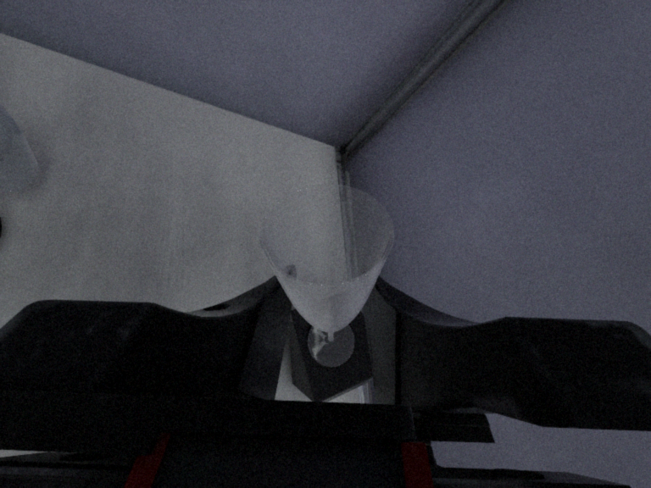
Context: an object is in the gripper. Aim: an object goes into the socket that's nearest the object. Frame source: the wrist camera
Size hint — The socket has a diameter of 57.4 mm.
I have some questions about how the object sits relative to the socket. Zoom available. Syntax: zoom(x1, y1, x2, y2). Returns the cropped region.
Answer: zoom(200, 230, 420, 450)
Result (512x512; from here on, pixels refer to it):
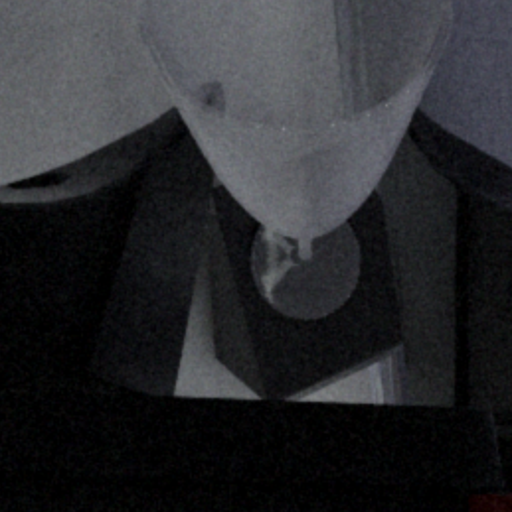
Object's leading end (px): (305, 256)
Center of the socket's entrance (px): (302, 240)
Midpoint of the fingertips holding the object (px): (299, 80)
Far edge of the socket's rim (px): (301, 188)
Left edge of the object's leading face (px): (250, 258)
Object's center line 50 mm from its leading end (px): (303, 229)
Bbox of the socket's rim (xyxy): [249, 189, 356, 300]
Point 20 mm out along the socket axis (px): (302, 228)
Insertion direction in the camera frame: [0.03, 0.65, 0.76]
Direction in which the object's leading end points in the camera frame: [0.03, 0.60, 0.80]
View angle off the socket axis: 17 degrees
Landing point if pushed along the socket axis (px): (305, 258)
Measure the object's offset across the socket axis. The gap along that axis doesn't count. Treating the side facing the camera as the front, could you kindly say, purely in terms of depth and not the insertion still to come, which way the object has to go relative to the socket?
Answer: Toward the back
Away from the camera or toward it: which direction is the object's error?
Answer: Toward the camera.
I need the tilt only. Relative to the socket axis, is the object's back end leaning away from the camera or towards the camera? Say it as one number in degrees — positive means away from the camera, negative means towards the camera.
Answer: -3
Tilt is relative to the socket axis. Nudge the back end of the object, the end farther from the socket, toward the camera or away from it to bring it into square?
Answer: Away from it
